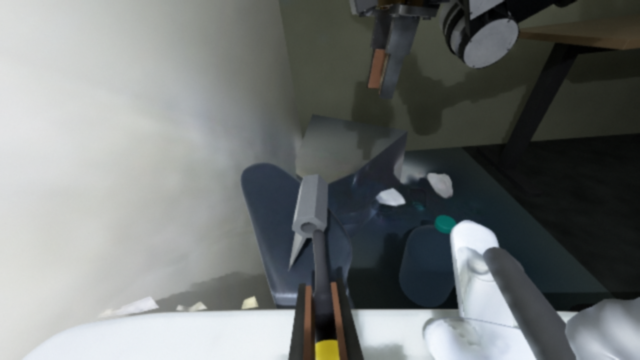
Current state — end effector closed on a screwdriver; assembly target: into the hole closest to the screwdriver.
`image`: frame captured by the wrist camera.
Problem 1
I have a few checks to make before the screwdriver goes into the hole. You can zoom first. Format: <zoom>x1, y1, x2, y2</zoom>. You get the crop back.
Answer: <zoom>260, 190, 360, 290</zoom>
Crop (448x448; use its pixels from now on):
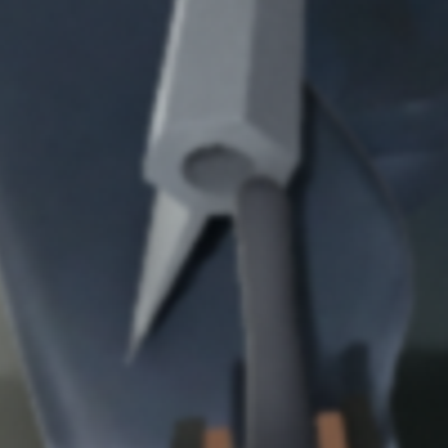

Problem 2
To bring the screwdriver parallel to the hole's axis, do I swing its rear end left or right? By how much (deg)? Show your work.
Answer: Leading end at [259, 183]
30 mm back along its center line: [273, 352]
If it were straight, that would be at [247, 351]
The difference has a component of 26.0 px right
At about 6.95 px/mm, that's 26.0 / 6.95 = 3.7 mm
Its rear end leans asin(3.7 / 30) = 7° that way, so its leading end points left
So: left, 7 degrees

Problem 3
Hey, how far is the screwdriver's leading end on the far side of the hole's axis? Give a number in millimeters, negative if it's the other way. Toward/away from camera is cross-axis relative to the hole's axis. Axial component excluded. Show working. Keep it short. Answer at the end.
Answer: Leading end at [259, 183], hole at [219, 170]
Gap along the axis ≈ 1.1 mm
Pushed straight in, it lands at [259, 178]
Its miss has a component of 4.2 px away from the camera
Scale that way ≈ 3.8 px/mm
Offset = 4.2 / 3.8 = 1.1 mm
So: 1.1
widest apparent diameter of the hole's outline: 78 px
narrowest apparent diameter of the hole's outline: 50 px
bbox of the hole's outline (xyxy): [181, 145, 258, 195]
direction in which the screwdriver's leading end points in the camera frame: [-0.07, -0.62, 0.78]
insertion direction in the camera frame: [0.05, -0.61, 0.79]
